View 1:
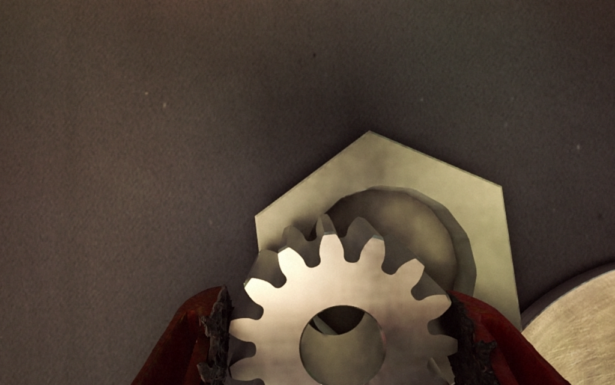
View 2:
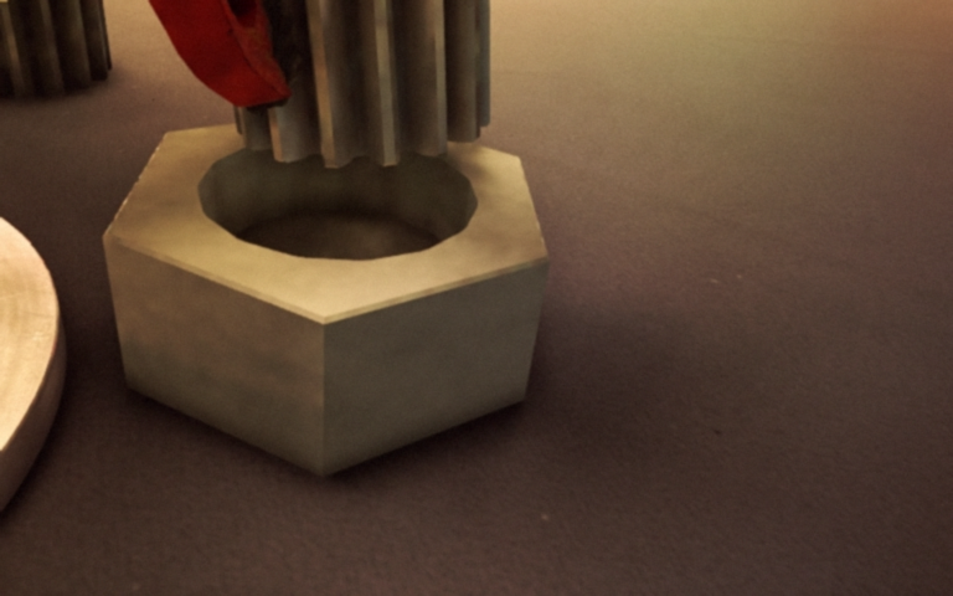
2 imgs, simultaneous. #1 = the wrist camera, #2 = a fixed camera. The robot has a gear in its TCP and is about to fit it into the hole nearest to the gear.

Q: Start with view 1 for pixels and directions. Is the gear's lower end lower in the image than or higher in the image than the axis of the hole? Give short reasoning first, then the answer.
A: Leading end at (333, 303), hole at (388, 273)
Gap along the axis ≈ 5.2 mm
Pushed straight in, it lands at (332, 299)
Its miss has a component of 26.0 px toward the bottom of the picture
Scale that way ≈ 4.1 px/mm
Offset = 26.0 / 4.1 = 6.3 mm
So: lower
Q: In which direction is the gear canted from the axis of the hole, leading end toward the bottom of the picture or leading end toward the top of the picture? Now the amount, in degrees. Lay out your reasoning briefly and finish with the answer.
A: Leading end at (333, 303)
20 mm back along its center line: (340, 336)
If it were straight, that would be at (339, 322)
The difference has a component of 14.3 px toward the bottom of the picture
At about 5.29 px/mm, that's 14.3 / 5.29 = 2.7 mm
Its back end leans asin(2.7 / 20) = 8° that way, so its leading end points toward the top of the picture
So: up, 8 degrees
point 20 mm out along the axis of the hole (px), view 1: (405, 285)
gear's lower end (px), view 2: (365, 124)
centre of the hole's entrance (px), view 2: (341, 189)
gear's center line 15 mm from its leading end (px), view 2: (358, 34)
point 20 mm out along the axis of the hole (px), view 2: (343, 64)
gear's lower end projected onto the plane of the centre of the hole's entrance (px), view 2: (364, 152)
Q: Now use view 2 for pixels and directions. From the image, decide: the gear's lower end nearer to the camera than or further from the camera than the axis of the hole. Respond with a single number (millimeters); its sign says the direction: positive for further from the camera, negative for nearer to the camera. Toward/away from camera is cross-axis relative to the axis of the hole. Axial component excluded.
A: +14.6
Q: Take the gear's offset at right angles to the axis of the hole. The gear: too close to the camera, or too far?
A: Too far
